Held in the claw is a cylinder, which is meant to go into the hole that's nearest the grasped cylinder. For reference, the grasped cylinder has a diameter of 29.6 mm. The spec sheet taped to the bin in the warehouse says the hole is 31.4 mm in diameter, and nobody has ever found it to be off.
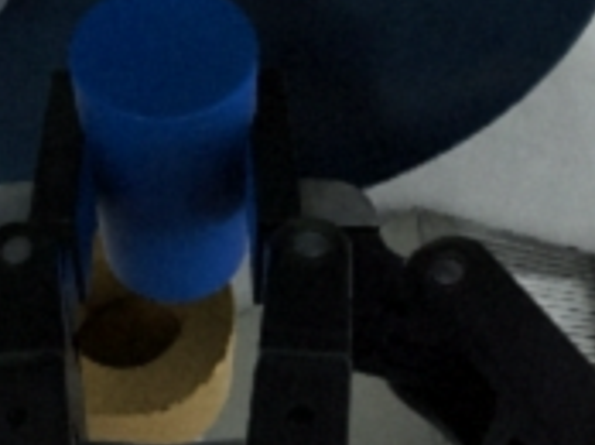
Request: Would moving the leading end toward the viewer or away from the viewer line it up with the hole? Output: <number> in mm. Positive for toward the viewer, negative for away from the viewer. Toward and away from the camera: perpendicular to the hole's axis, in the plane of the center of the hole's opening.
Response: -5.1

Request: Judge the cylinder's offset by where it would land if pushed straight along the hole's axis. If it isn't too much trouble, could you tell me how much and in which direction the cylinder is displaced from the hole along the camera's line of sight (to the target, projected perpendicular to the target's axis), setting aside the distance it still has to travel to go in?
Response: 5.1 mm toward the camera

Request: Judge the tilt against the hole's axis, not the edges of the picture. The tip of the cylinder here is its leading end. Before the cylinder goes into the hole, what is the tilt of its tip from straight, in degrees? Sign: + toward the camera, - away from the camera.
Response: +4°
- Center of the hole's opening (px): (122, 310)
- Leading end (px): (175, 239)
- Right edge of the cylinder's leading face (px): (246, 229)
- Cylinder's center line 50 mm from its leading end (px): (165, 87)
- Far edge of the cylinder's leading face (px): (166, 180)
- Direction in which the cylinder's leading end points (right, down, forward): [0.01, 0.68, 0.73]
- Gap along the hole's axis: 47.5 mm
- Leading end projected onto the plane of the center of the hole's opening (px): (180, 321)
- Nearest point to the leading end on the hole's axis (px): (105, 226)
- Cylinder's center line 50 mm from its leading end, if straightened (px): (167, 104)
